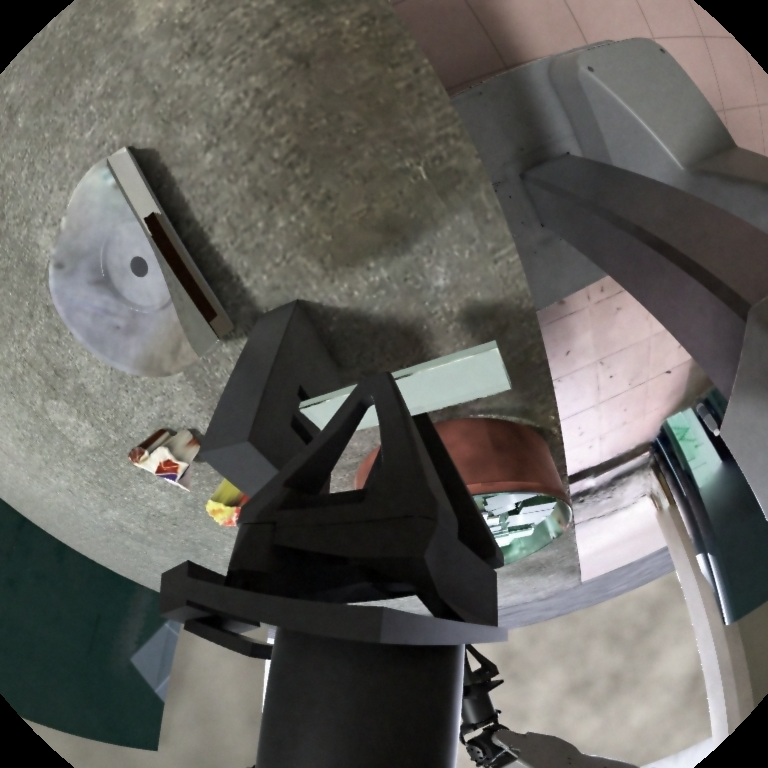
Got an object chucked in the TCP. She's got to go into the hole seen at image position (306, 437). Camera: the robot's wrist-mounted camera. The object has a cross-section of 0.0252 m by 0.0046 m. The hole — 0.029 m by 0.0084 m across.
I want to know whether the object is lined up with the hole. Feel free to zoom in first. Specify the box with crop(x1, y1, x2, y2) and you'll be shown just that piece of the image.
crop(210, 270, 490, 550)
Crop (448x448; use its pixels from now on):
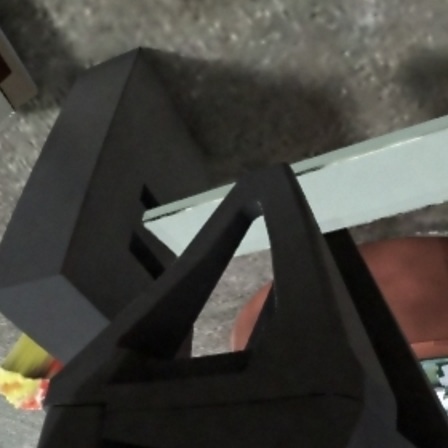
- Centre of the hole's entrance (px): (154, 267)
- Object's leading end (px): (167, 240)
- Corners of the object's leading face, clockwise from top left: (144, 211), (191, 256), (188, 267), (140, 223)
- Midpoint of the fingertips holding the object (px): (295, 199)
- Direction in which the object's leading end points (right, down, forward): [-0.87, 0.27, 0.41]
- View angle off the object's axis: 53°
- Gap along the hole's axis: 5.7 mm
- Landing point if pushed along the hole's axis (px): (152, 244)
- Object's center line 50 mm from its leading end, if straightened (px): (317, 199)
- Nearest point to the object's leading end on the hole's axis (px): (169, 263)
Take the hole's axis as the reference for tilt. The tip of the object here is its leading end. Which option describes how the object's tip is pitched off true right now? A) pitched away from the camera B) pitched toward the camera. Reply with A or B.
A
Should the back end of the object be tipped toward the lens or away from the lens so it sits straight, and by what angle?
Away from the lens, 12°
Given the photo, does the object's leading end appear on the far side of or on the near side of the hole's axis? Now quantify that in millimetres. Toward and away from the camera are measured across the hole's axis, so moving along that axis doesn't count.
Far side, 2.6 mm
